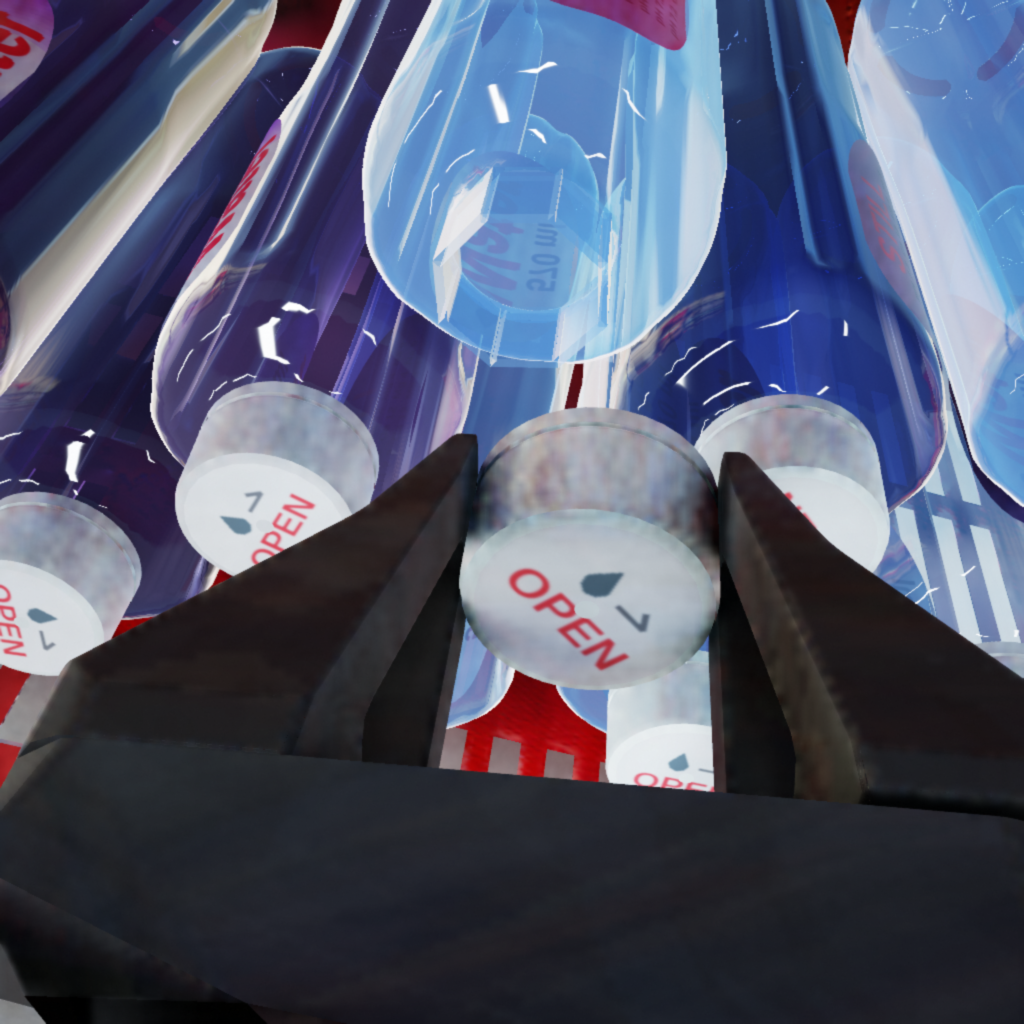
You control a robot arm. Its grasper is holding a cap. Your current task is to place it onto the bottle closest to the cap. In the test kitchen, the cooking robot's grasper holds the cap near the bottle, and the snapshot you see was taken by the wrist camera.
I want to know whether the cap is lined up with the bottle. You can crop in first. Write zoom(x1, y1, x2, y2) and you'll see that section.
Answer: zoom(290, 230, 900, 840)
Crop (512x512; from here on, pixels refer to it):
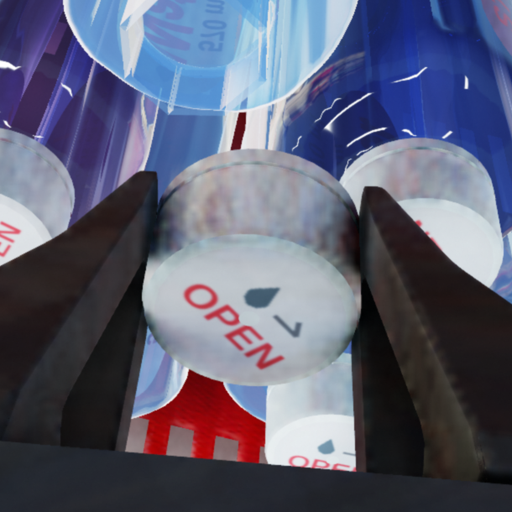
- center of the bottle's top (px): x=193, y=54
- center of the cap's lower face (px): x=256, y=230
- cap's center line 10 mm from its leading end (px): x=253, y=273
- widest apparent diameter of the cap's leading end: 204 px
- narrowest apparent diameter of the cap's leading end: 155 px
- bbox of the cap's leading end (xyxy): [155, 146, 359, 303]
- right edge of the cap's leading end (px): x=358, y=243
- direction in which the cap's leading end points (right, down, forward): [0.11, -0.65, 0.75]
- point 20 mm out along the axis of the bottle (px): x=181, y=118
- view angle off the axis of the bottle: 30.2°
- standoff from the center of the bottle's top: 29.4 mm
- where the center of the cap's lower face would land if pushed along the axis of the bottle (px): x=265, y=126
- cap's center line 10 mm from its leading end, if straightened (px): x=253, y=272
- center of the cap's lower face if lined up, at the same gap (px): x=174, y=152
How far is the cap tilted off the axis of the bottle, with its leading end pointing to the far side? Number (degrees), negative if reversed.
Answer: -0.9
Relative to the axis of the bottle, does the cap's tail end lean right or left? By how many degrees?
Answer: 0.1° left
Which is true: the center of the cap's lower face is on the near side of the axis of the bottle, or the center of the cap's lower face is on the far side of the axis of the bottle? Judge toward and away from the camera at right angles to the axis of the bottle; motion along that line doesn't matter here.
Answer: far side
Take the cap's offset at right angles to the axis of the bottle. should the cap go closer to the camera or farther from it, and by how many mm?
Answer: closer to the camera, 12.7 mm
